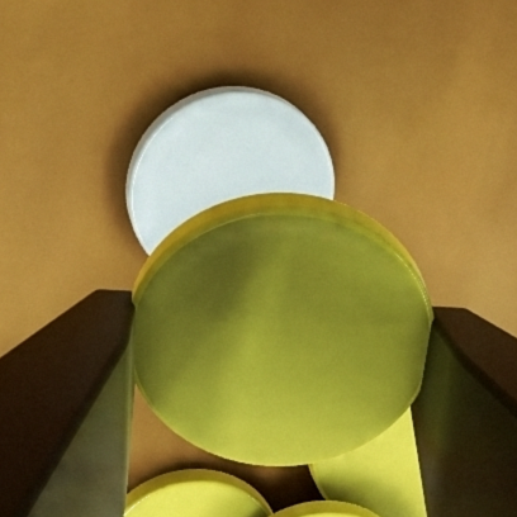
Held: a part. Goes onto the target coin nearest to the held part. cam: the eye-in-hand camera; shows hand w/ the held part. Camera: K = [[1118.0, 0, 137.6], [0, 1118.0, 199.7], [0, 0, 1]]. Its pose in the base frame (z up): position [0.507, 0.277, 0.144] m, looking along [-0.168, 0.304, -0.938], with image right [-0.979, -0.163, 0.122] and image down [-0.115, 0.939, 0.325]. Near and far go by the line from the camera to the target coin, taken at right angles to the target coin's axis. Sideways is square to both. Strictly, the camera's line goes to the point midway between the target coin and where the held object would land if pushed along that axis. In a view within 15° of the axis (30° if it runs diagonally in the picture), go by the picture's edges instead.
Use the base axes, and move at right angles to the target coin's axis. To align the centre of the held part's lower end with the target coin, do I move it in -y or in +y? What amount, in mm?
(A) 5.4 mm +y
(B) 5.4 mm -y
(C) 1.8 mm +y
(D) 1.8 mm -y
C
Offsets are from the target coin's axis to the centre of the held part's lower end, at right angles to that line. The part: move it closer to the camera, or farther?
Farther
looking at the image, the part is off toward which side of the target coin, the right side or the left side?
the left side
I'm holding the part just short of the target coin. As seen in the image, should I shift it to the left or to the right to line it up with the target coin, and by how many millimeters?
To the right, 3.2 mm
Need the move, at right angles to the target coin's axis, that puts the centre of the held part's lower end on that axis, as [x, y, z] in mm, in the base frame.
[-5.6, 1.8, 0.0]
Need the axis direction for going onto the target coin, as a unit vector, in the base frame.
[0.00, 0.00, -1.00]
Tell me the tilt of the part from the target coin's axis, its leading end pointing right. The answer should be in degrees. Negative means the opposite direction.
13
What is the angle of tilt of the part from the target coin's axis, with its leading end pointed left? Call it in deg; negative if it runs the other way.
-13
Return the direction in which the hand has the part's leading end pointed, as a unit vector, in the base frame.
[-0.16, -0.15, -0.98]
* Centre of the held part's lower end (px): (277, 324)
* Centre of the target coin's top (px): (233, 194)
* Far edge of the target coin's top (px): (281, 276)
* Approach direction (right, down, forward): [-0.12, -0.33, 0.94]
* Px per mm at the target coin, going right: 7.4
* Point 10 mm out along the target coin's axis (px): (249, 219)
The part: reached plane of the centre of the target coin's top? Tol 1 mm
No
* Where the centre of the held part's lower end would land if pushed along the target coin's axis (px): (195, 177)
